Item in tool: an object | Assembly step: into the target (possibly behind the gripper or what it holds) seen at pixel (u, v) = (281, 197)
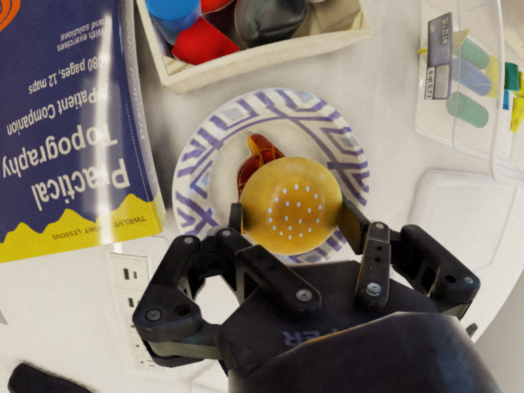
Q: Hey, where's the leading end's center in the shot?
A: (291, 208)
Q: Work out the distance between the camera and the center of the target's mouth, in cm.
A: 17.8 cm
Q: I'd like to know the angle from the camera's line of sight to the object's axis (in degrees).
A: 24°
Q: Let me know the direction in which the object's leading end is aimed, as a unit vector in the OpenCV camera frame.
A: [-0.07, -0.33, 0.94]
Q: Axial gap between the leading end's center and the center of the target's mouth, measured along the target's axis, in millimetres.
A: 9 mm
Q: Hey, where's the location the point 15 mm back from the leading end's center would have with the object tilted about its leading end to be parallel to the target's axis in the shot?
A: (298, 216)
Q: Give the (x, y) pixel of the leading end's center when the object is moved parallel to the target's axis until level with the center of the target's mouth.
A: (288, 203)
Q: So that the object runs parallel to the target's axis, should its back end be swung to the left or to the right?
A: right
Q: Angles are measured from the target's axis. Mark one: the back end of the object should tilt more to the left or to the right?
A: right
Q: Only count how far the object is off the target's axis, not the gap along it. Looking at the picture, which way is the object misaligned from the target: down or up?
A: Down
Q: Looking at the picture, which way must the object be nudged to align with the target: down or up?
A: Up
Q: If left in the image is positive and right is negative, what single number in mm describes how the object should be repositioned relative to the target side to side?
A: +5 mm
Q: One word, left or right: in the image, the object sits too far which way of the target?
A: right
